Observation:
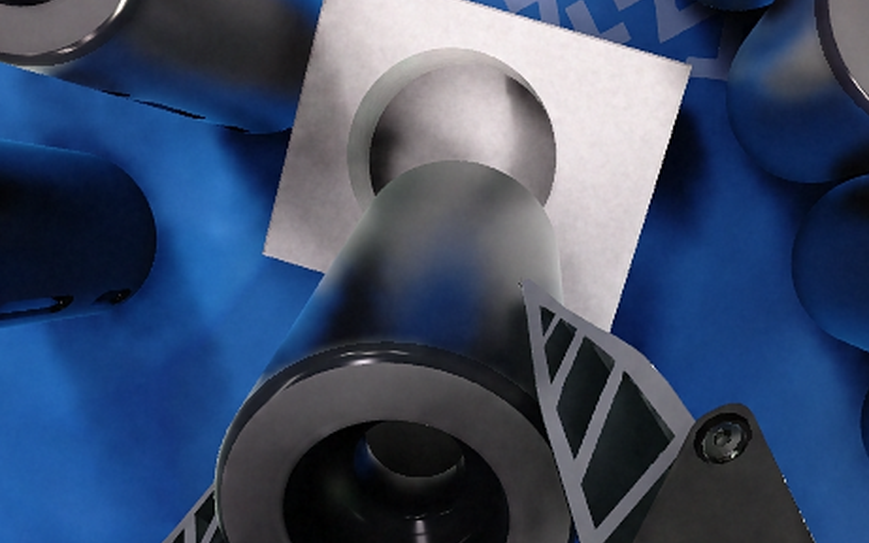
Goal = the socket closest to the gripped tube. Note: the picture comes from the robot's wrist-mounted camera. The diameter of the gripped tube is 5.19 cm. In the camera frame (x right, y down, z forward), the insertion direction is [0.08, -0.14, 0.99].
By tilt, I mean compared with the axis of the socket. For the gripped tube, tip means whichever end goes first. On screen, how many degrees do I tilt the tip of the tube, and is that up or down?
17.2°, down
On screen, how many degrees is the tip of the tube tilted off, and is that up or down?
17.2°, up
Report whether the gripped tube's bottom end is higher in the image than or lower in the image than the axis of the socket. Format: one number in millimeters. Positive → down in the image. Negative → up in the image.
26.6
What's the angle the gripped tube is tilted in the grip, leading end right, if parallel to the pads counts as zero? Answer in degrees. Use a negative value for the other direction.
-0.5
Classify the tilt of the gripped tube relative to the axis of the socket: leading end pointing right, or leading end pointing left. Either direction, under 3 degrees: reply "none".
Left
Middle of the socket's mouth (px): (450,157)
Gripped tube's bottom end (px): (457,260)
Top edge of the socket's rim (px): (449,47)
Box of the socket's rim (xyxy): [347, 47, 556, 264]
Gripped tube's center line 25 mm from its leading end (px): (449,295)
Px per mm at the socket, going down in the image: 3.9
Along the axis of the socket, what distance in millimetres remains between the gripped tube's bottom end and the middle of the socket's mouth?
Hard to tell from nearly end-on: roughly 0 to 22 mm. A look from the side would help.
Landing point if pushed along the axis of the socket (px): (463,259)
